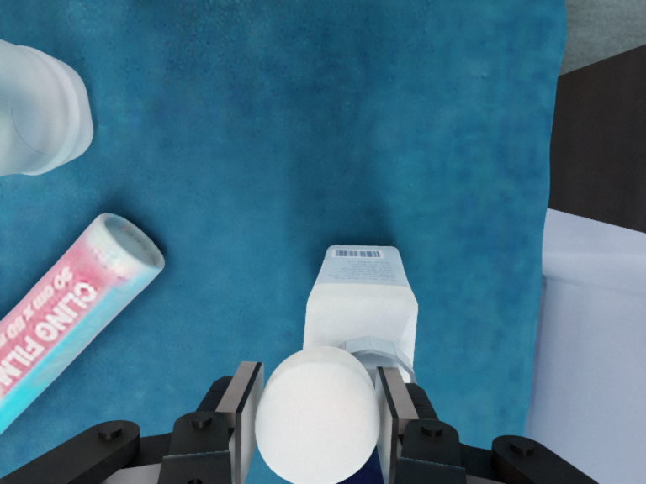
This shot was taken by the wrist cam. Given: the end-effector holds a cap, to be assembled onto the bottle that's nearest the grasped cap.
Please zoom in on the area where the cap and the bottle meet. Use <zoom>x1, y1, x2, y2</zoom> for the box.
<zoom>160, 144, 500, 484</zoom>
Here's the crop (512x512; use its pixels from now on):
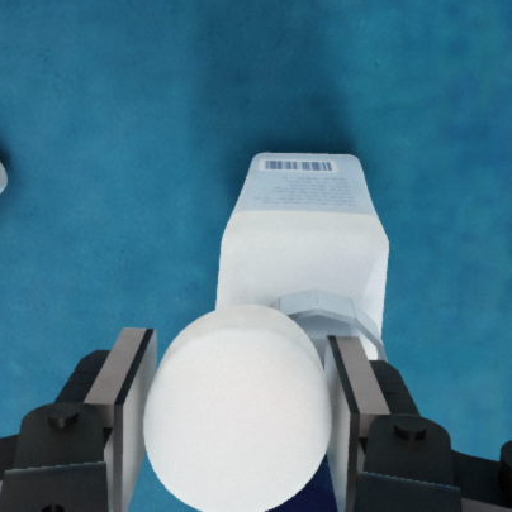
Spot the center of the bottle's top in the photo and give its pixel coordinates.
(314, 379)
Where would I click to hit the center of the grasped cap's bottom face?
(239, 391)
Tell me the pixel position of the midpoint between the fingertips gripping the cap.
(238, 387)
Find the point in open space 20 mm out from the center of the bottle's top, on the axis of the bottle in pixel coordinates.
(320, 434)
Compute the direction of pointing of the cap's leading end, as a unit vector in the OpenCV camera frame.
[0.02, -0.01, 1.00]
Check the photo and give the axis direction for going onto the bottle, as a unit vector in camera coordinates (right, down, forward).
[0.04, -0.18, 0.98]
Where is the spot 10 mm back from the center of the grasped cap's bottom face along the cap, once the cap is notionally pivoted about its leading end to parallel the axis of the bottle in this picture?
(237, 418)
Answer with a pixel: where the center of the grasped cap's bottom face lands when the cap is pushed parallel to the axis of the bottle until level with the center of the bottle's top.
(241, 376)
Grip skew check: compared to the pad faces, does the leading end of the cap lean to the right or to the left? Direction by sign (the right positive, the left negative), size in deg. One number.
+1
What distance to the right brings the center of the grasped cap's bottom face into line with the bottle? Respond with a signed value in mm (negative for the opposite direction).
+15.7
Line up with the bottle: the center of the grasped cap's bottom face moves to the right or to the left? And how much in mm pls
Right, 15.7 mm
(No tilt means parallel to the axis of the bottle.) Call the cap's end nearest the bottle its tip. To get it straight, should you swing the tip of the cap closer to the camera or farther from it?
closer
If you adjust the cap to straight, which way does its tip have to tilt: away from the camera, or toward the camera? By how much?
Toward the camera, 10 degrees
